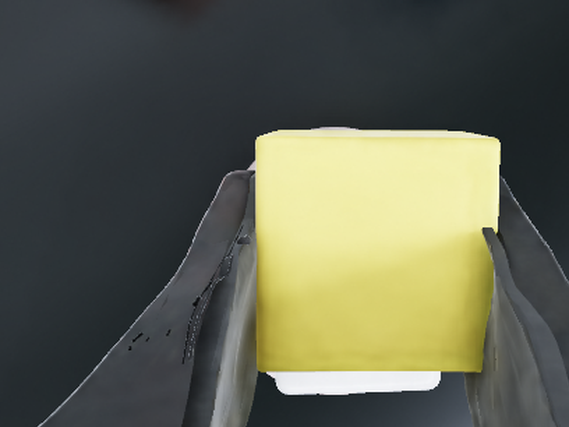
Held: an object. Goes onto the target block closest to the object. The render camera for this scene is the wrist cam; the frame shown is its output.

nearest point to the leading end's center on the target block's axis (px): [356, 322]
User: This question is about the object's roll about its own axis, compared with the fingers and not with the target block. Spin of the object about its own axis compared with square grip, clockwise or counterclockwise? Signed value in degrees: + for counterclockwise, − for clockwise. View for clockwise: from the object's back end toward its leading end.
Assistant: 1.2
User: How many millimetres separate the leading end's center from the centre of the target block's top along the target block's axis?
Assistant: Unclear from nearly end-on: roughly 0 to 13 mm. A look from the side would settle it.
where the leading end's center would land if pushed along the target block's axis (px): [367, 220]
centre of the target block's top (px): [355, 317]
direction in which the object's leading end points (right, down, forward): [0.00, -0.16, 0.99]
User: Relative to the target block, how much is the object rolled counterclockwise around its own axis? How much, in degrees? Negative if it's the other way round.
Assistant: -2.9
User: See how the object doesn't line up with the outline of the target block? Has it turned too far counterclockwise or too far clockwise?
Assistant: clockwise
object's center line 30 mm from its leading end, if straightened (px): [377, 248]
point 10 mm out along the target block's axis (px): [357, 331]
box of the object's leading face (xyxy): [276, 129, 461, 313]
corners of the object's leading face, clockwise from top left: [276, 129], [461, 130], [455, 313], [278, 311]
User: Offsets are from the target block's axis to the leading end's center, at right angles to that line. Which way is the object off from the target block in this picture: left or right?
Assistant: right
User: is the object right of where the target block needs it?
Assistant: yes
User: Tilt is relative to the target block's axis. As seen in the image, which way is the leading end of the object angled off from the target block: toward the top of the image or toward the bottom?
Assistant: top
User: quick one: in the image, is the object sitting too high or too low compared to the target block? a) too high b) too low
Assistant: a
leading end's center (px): [368, 223]
